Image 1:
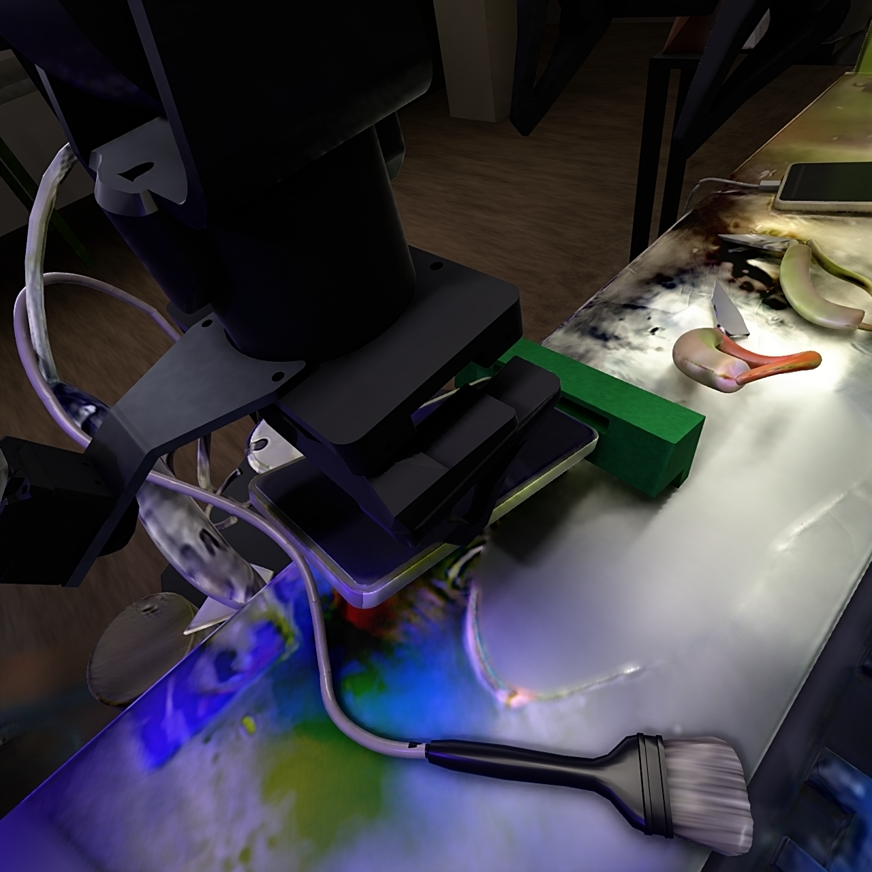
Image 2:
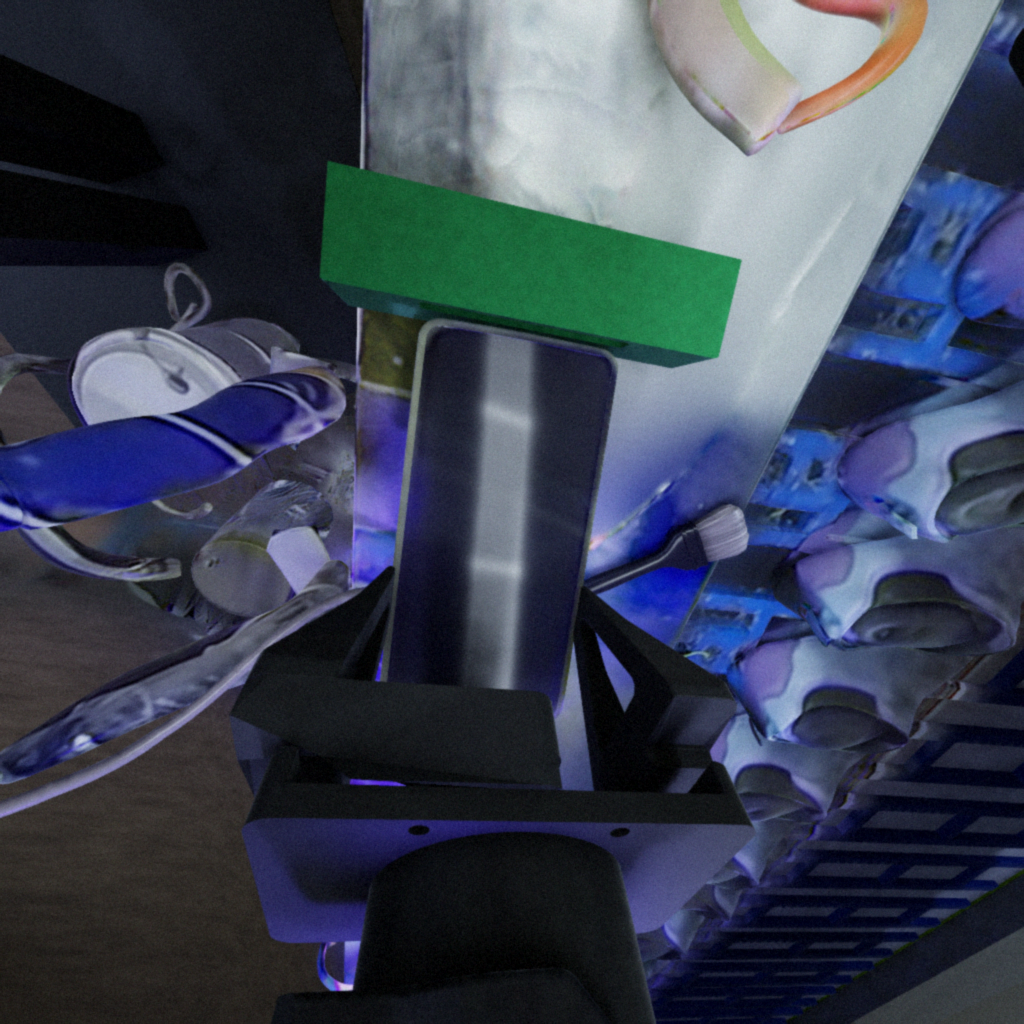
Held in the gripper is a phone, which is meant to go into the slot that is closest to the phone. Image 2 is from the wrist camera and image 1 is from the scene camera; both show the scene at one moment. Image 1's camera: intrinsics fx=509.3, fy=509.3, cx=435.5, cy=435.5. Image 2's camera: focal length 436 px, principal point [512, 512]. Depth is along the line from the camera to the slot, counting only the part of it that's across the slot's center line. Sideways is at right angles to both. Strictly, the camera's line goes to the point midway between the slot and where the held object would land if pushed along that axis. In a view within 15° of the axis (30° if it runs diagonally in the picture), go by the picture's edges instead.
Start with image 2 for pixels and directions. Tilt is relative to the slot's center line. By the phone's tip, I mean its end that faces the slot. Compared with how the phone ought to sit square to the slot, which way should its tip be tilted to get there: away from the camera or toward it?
Toward it

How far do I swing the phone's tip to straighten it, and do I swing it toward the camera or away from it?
3.6°, toward the camera

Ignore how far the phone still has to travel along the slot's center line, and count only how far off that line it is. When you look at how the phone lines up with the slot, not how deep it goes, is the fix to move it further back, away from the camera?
No
